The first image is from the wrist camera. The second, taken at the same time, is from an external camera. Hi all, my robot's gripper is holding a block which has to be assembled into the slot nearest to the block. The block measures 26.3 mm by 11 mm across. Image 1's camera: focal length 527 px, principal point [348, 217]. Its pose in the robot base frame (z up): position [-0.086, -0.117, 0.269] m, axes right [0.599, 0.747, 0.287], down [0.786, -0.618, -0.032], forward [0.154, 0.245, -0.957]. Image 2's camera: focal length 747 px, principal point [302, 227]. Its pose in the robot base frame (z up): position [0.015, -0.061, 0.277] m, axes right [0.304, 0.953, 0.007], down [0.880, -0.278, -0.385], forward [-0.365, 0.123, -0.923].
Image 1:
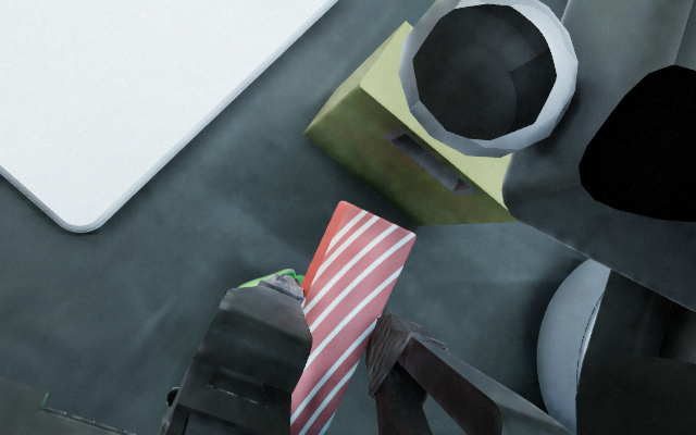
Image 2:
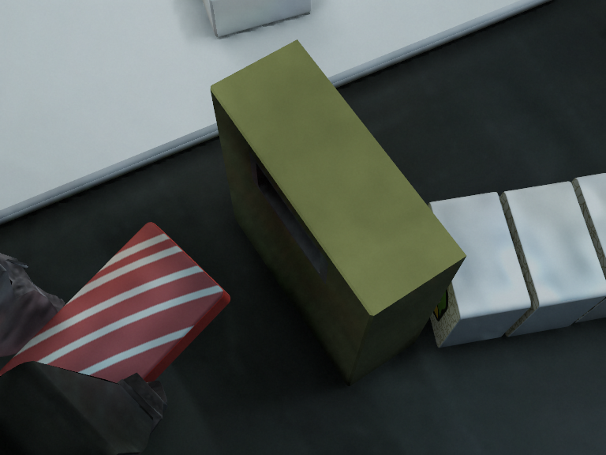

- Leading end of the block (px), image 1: [378, 216]
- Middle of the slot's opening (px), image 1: [430, 163]
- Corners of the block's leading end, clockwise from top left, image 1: [339, 199], [348, 203], [418, 235], [405, 229]
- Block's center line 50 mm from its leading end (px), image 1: [315, 354]
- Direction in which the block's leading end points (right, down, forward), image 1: [0.42, -0.91, -0.02]
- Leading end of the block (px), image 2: [192, 259]
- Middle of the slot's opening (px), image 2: [287, 218]
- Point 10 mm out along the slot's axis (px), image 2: [253, 238]
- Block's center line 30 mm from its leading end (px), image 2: [104, 349]
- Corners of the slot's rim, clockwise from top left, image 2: [255, 162], [320, 254], [319, 273], [258, 186]
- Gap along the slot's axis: 25.2 mm
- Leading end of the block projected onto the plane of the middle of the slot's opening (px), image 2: [279, 208]
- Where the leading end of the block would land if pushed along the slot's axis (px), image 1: [419, 157]
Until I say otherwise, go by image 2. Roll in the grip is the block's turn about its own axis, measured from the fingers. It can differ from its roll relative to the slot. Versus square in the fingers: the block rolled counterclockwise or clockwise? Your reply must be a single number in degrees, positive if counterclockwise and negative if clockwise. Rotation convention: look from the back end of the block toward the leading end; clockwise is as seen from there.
-5
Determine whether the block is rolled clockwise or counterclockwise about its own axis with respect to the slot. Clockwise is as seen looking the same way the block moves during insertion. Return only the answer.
Clockwise
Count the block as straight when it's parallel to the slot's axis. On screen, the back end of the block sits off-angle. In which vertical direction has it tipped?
Down
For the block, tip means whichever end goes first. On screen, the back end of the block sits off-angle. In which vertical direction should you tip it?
Up
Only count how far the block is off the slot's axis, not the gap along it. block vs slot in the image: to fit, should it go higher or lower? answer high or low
low
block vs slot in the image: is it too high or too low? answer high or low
high
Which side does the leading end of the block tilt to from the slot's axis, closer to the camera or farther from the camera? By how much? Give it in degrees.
Closer, 5 deg
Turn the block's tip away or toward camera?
away
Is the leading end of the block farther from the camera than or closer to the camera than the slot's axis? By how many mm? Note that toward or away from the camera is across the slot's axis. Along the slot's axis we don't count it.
Farther, 2.6 mm
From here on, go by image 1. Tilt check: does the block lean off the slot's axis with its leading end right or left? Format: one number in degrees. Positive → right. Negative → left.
-9
